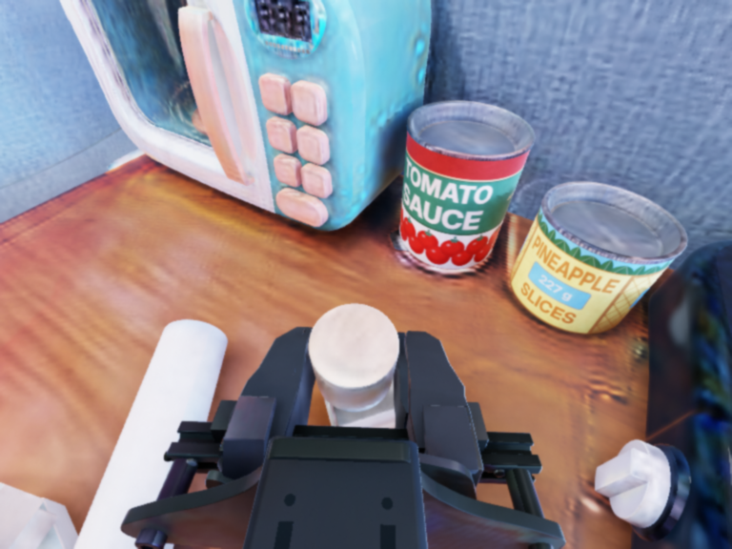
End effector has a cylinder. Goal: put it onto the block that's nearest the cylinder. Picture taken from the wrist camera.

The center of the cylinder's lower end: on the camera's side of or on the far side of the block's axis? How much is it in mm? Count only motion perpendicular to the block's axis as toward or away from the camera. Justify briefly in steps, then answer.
Leading end at (354,373), block at (365,380)
Gap along the axis ≈ 7.3 mm
Pushed straight on, it lands at (354,381)
Its miss has a component of 1.3 px towards the camera
Scale that way ≈ 2.27 px/mm
Offset = 1.3 / 2.27 = 0.6 mm
=> Camera's side, 0.6 mm

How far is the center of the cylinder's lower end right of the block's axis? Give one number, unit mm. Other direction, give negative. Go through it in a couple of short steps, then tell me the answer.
Leading end at (354,373), block at (365,380)
Gap along the axis ≈ 7.3 mm
Pushed straight on, it lands at (354,381)
Its miss has a component of 10.8 px left
Scale that way ≈ 2.44 px/mm
Offset = 10.8 / 2.44 = 4.4 mm
=> -4.4

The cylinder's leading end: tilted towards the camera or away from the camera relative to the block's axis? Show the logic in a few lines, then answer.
If it were straight, the cylinder would be seen about 28° from end-on
It's seen about 19° from end-on
Its rear end leans 28 - 19 = 9° towards the camera, so its leading end points away from the camera
=> Away

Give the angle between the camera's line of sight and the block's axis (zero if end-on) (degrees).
27 degrees

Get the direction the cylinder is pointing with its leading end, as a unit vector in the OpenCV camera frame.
[-0.02, 0.56, 0.83]

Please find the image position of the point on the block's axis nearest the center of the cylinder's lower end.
(365,372)
